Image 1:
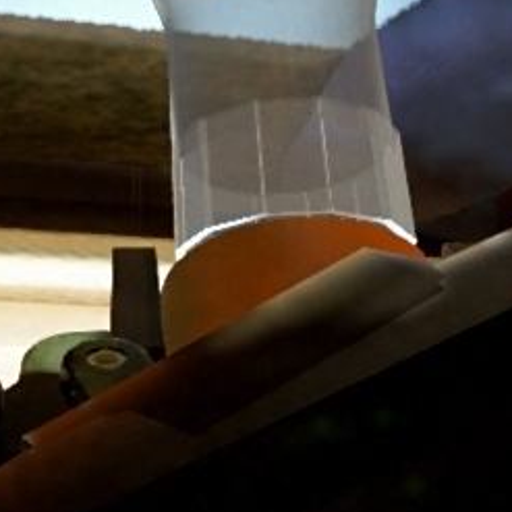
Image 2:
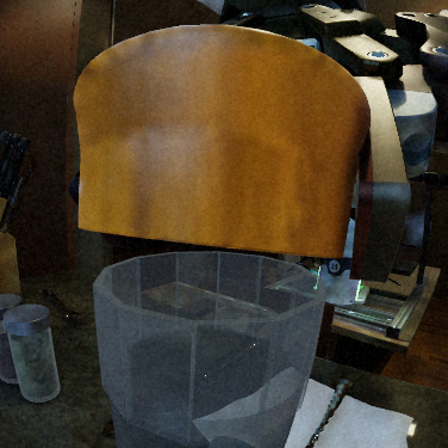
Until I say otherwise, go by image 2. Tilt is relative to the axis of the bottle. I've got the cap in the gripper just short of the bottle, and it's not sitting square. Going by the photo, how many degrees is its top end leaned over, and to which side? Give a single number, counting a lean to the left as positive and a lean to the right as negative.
-5°
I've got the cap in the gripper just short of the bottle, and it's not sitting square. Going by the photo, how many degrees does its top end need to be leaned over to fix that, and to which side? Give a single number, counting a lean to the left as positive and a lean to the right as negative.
5°
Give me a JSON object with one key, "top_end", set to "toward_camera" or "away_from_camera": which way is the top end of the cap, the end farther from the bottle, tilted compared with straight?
{"top_end": "away_from_camera"}
